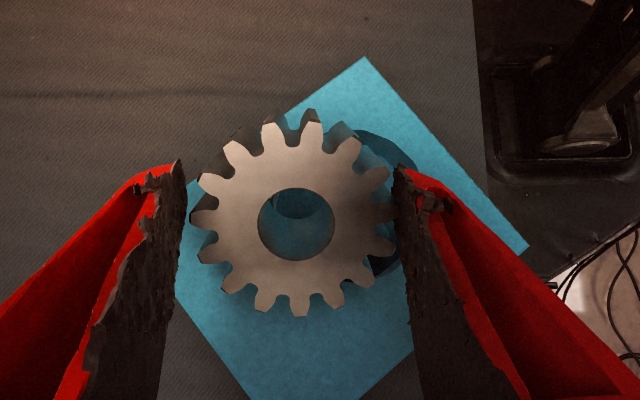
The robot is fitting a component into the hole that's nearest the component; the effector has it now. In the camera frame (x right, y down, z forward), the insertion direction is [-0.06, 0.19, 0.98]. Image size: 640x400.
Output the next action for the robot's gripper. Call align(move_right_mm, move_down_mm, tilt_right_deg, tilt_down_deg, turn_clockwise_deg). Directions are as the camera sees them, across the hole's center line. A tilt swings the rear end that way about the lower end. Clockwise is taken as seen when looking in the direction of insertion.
align(15.6, 0.9, 0, -28, 0)
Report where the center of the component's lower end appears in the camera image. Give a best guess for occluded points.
[296, 191]
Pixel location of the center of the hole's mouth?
[351, 203]
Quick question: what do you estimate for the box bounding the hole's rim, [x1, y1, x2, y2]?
[273, 129, 427, 282]
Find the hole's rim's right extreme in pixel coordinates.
[428, 204]
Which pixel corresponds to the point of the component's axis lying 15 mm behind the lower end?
[296, 209]
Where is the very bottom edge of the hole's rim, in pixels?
[352, 282]
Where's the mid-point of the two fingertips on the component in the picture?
[296, 181]
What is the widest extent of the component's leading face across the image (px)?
165
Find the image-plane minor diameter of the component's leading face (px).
157
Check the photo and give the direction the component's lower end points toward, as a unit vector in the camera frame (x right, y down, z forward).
[-0.05, -0.29, 0.96]
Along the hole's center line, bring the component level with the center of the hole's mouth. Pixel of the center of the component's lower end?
[296, 199]
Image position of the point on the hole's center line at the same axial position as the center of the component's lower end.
[357, 195]
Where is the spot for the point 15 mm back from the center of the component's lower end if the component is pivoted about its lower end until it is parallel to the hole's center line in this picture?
[297, 177]
